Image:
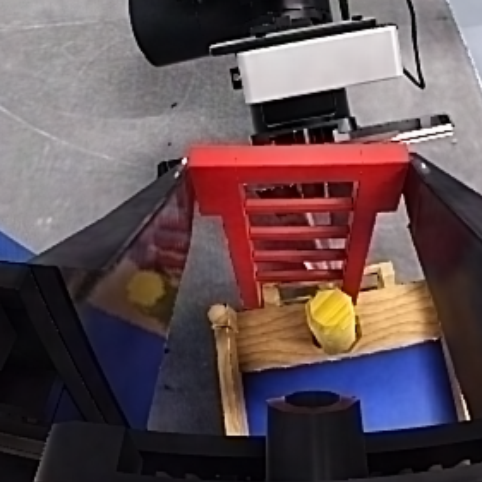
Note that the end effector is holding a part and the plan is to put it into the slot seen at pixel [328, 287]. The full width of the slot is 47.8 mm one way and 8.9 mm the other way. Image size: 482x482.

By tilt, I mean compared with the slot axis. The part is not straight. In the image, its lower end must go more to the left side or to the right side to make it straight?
right

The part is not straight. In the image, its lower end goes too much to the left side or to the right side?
left

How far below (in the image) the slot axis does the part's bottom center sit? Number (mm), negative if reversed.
+12.2

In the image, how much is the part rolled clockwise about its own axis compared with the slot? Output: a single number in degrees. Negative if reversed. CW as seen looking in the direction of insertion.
+6.2

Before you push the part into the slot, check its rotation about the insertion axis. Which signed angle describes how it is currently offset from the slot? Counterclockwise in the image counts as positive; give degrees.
-6.2°

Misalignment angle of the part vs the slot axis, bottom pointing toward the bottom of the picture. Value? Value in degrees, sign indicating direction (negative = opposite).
+10.5

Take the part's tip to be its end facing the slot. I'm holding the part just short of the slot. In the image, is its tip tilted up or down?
Down

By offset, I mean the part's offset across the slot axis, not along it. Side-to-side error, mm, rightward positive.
-11.2 mm

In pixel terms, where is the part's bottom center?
(299, 304)

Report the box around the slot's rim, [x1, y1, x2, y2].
[274, 268, 382, 304]

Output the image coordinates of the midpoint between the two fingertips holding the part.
(299, 177)

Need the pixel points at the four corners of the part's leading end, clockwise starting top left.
(247, 300), (351, 297), (351, 307), (247, 310)

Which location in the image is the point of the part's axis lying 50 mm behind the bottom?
(299, 249)

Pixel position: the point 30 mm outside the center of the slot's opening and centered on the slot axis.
(324, 270)

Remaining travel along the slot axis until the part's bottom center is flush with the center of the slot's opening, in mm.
Hard to tell when looking along the axis: probably 13 to 39 mm. A look from the side would help.

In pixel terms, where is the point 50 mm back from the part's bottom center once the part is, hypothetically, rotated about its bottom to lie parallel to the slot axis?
(283, 274)

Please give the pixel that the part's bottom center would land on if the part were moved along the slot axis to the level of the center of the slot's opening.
(304, 313)

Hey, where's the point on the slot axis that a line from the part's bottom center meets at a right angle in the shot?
(326, 276)
